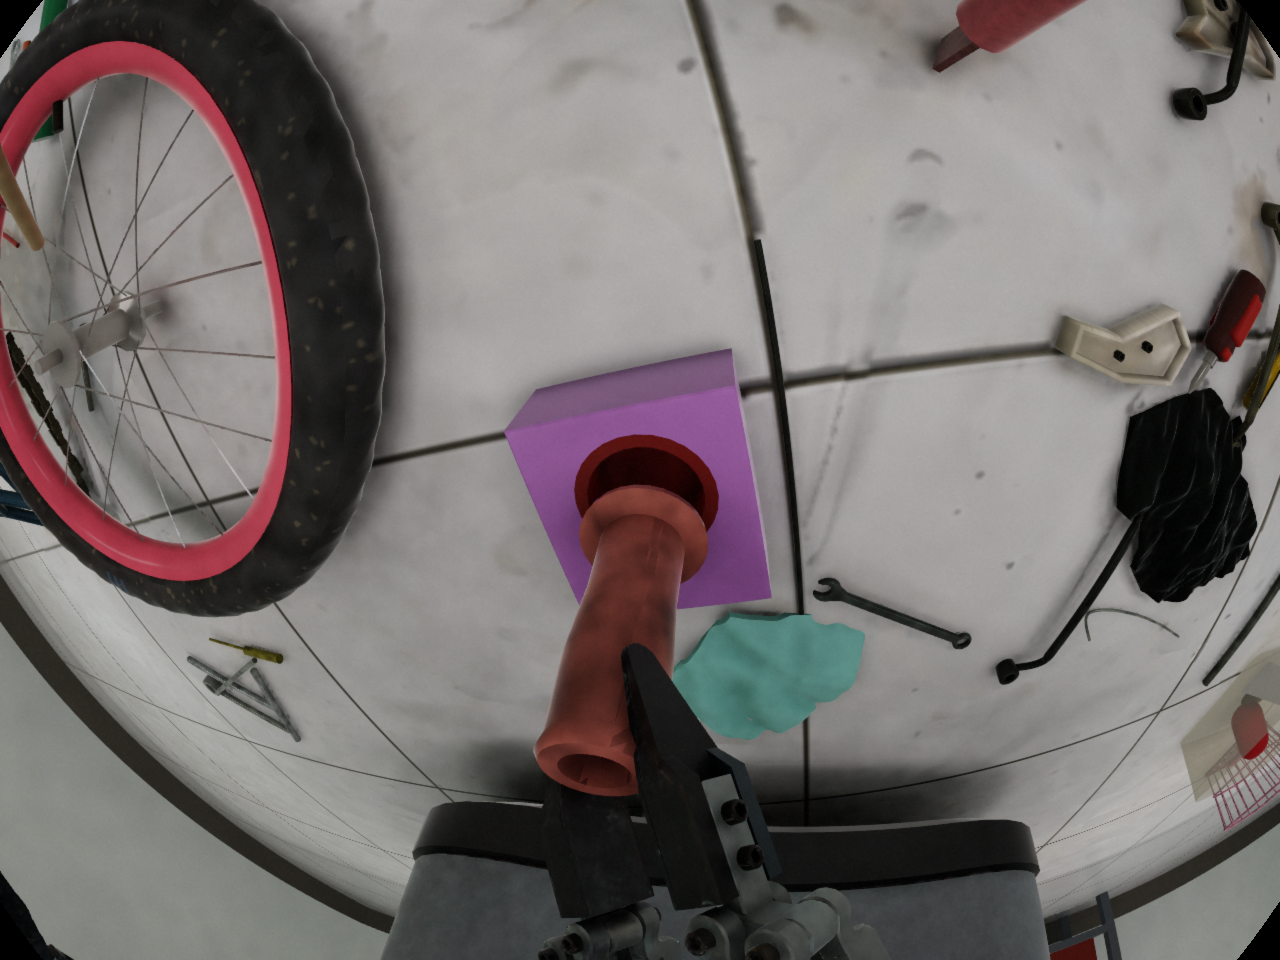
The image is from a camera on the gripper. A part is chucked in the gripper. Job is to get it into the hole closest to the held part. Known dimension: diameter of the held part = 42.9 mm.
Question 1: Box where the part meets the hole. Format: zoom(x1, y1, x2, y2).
zoom(450, 360, 980, 890)
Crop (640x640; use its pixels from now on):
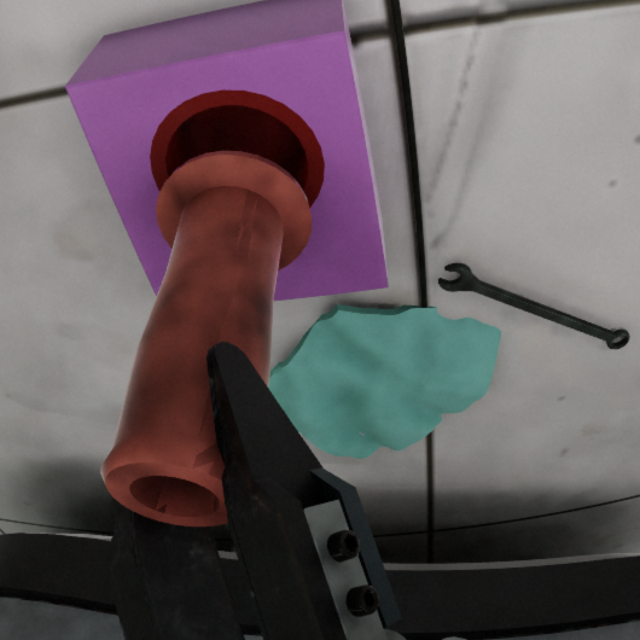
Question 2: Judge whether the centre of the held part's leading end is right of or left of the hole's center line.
Right
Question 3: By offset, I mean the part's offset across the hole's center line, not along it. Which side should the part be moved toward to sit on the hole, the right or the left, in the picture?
left
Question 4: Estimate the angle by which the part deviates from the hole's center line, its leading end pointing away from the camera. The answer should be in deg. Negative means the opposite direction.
0
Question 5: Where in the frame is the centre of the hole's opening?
(236, 168)
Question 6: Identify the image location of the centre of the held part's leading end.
(234, 214)
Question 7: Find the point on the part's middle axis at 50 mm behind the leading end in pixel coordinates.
(205, 353)
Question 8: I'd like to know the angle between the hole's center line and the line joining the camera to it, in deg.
35°
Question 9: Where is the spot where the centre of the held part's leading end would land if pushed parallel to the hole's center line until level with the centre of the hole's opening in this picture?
(243, 170)
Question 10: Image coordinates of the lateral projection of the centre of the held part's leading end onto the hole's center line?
(226, 212)
